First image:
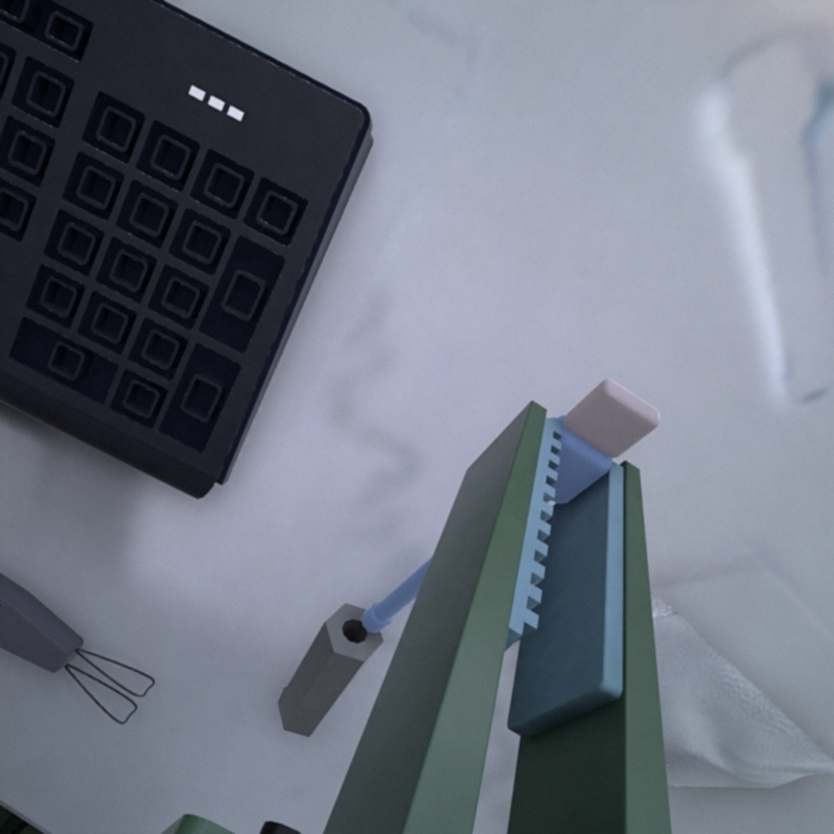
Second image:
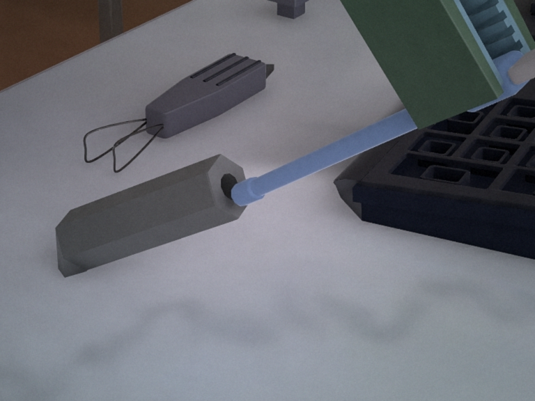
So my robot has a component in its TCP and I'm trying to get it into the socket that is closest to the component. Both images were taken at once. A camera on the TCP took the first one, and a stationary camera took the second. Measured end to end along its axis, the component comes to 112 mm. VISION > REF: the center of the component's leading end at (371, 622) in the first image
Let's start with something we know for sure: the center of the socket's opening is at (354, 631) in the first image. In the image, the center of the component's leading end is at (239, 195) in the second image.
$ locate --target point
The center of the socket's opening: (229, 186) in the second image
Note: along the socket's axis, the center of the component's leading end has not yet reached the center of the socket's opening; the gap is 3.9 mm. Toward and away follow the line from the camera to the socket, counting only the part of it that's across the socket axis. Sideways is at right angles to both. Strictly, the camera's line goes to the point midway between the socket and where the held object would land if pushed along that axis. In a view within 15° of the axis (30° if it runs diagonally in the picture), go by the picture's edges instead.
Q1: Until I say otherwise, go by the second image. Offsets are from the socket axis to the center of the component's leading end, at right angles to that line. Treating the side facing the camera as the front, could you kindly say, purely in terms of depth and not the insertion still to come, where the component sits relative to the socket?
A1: In front of it

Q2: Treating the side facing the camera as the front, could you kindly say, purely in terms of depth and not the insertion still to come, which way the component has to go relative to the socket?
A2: Toward the back

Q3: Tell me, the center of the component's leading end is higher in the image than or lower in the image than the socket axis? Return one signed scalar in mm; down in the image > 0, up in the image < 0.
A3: 3.5

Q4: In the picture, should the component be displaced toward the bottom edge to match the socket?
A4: No

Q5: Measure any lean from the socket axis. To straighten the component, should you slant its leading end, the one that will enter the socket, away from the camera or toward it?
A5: toward

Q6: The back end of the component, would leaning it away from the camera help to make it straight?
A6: Yes
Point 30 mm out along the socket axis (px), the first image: (389, 579)
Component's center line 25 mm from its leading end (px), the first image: (406, 592)
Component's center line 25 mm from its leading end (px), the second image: (299, 165)
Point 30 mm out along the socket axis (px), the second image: (313, 156)
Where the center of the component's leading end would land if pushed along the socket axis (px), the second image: (228, 199)
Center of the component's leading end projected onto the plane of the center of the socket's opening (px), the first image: (367, 628)

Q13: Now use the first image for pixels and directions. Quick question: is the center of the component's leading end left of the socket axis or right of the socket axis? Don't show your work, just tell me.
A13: Right

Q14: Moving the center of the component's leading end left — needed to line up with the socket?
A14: Yes
